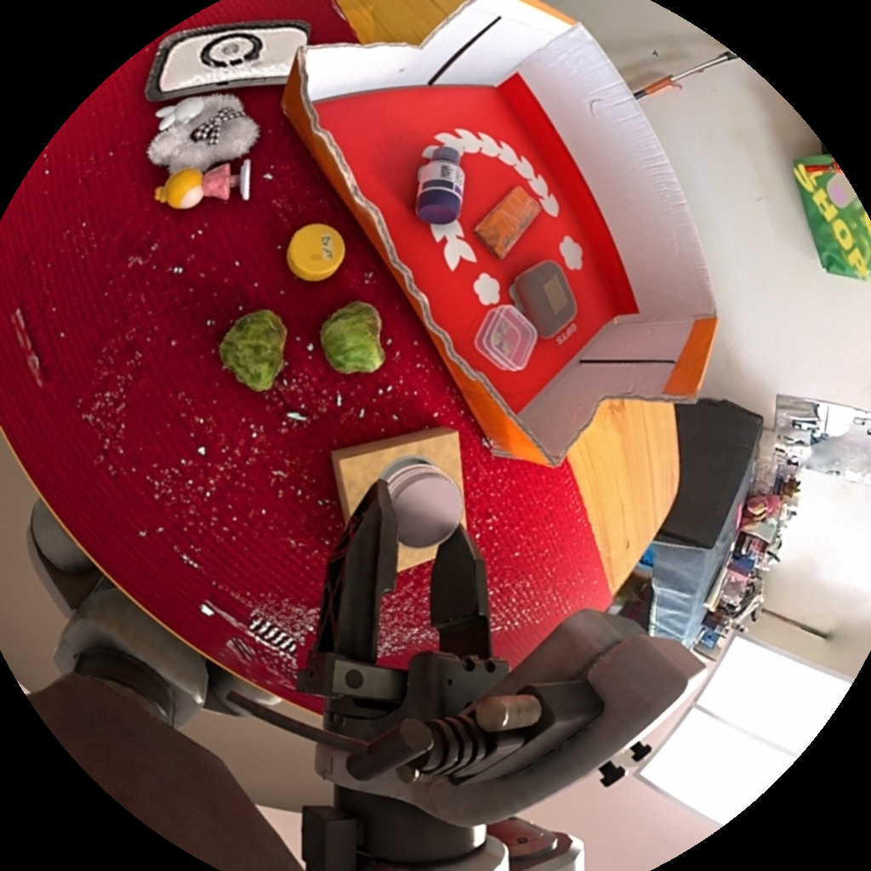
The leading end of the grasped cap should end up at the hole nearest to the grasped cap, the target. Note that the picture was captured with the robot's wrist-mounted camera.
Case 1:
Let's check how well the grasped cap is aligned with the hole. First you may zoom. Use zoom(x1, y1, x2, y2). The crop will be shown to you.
zoom(270, 350, 500, 580)
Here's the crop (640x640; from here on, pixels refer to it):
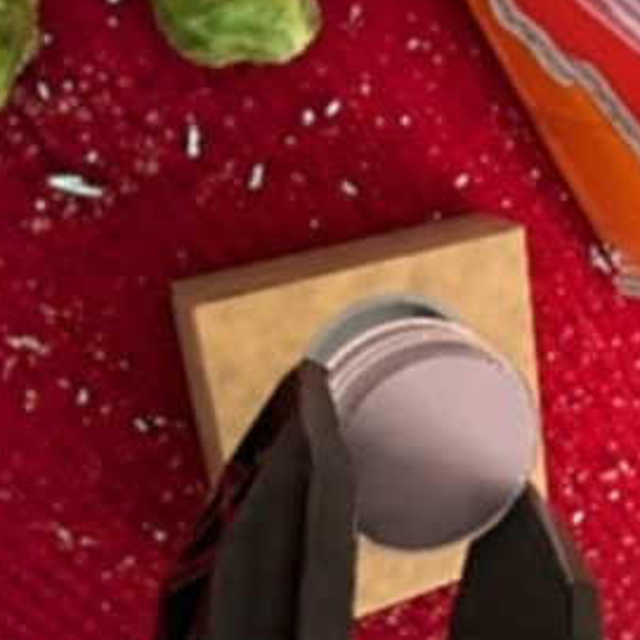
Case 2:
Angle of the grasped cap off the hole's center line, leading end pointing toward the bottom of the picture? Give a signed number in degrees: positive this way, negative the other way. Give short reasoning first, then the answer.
Leading end at [405, 423]
10 mm back along its center line: [428, 448]
If it were straight, that would be at [432, 443]
The difference has a component of 4.3 px toward the bottom of the picture
At about 5.69 px/mm, that's 4.3 / 5.69 = 0.8 mm
Its back end leans asin(0.8 / 10) = 5° that way, so its leading end points toward the top of the picture
=> -5
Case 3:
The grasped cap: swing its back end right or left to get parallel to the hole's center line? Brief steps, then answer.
Leading end at [405, 423]
10 mm back along its center line: [428, 448]
If it were straight, that would be at [432, 443]
The difference has a component of 4.2 px left
At about 5.67 px/mm, that's 4.2 / 5.67 = 0.7 mm
Its back end leans asin(0.7 / 10) = 4° that way, so its leading end points right
=> Right
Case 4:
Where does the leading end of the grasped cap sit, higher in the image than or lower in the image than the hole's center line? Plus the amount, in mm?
9.0 mm higher
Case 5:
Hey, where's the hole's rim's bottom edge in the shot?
[392, 483]
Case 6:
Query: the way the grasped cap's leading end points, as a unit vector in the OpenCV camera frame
[-0.42, -0.24, 0.88]
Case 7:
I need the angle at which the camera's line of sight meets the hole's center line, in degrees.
31
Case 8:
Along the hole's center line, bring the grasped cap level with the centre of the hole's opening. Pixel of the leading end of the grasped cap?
[328, 364]
